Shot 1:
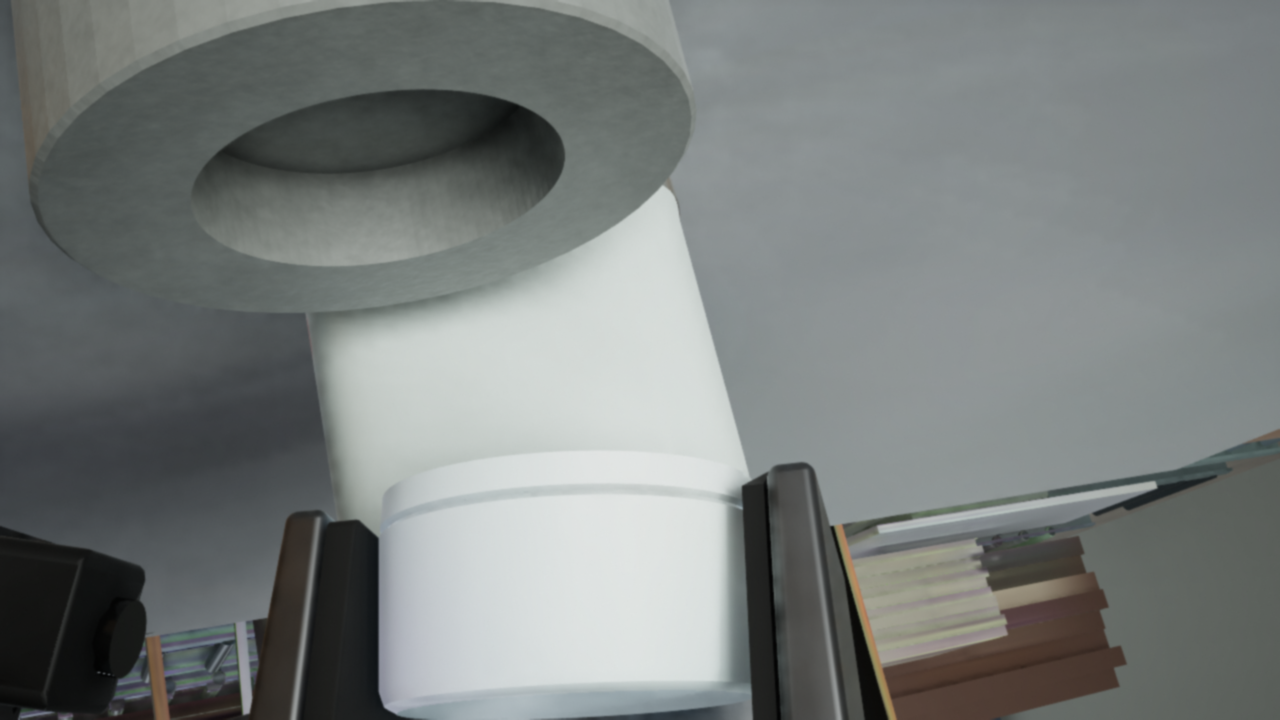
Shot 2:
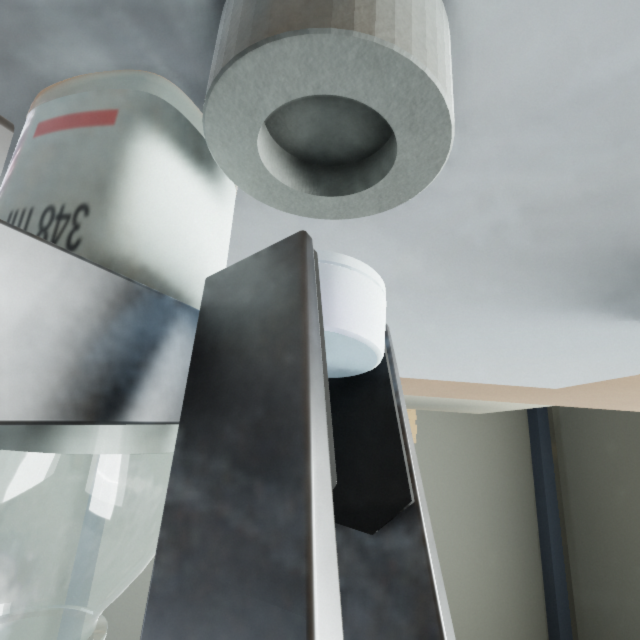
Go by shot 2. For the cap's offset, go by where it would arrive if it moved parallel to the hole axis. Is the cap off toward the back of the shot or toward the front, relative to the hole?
Toward the back
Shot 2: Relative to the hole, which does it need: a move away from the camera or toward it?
toward
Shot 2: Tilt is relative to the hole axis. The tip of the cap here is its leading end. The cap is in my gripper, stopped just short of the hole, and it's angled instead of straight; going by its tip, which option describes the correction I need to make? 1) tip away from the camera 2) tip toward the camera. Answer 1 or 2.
2
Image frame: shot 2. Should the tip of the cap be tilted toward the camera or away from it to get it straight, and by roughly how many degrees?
Toward the camera, 10°
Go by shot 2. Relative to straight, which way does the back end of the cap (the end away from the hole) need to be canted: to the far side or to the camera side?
Far side
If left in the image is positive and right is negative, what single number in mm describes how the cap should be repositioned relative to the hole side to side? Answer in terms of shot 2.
+1 mm
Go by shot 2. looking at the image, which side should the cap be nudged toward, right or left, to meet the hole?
left
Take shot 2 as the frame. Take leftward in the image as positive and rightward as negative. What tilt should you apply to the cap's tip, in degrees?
2°
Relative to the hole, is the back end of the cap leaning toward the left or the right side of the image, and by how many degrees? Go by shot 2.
Toward the left side, 2 degrees
